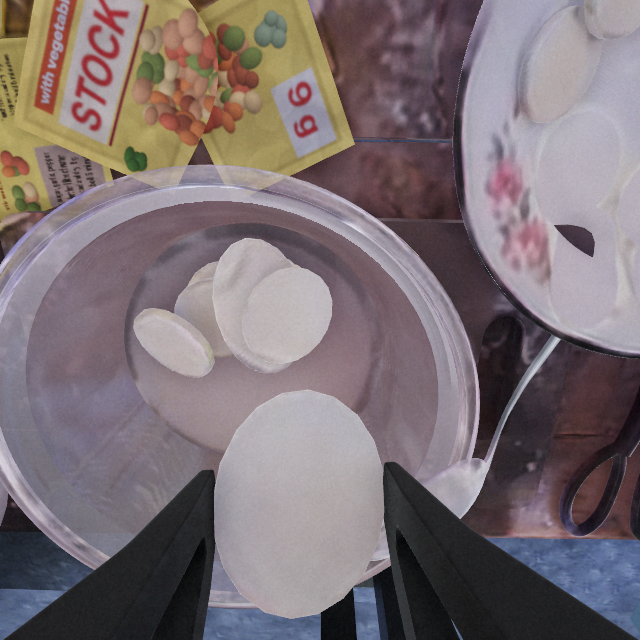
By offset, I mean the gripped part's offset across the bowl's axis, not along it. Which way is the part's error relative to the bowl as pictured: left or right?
Right
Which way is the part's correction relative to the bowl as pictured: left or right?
Left
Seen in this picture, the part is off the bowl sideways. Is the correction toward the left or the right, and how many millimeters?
Toward the left, 24.9 mm
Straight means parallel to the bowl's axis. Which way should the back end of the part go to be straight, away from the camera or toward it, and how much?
Away from the camera, 27 degrees.
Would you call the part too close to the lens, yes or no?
Yes
